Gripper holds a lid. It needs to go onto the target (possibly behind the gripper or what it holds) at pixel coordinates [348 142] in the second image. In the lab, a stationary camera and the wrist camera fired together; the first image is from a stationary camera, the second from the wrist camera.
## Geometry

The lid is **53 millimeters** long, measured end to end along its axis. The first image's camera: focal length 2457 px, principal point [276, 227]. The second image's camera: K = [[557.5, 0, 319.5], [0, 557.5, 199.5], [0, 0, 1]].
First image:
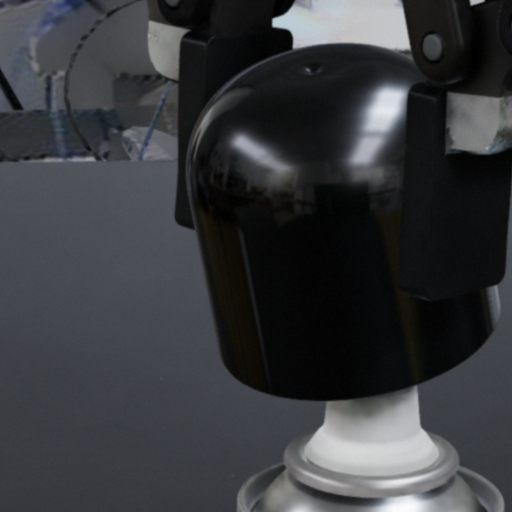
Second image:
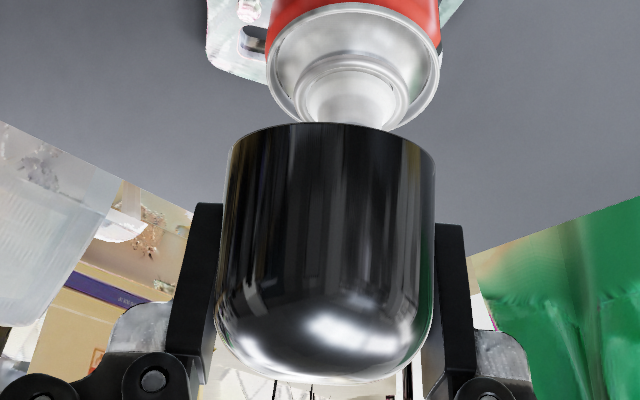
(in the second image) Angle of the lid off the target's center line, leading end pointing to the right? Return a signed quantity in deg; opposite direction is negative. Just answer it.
0.7
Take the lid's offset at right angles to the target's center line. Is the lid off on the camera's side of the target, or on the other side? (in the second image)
the camera's side
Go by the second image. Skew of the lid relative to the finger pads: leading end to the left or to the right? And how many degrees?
0.3° right
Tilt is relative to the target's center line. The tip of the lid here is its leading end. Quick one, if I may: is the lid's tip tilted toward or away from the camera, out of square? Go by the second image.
Toward
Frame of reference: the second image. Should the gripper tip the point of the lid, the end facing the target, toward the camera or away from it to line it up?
Away from it
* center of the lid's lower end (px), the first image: [359, 326]
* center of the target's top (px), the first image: [373, 381]
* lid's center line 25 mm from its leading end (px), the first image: [337, 207]
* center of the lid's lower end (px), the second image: [331, 168]
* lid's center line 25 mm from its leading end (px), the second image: [324, 263]
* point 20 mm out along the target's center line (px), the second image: [346, 204]
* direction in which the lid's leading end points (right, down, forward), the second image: [0.07, -0.94, 0.32]
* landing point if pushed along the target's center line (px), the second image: [333, 139]
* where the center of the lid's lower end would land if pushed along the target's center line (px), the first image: [358, 375]
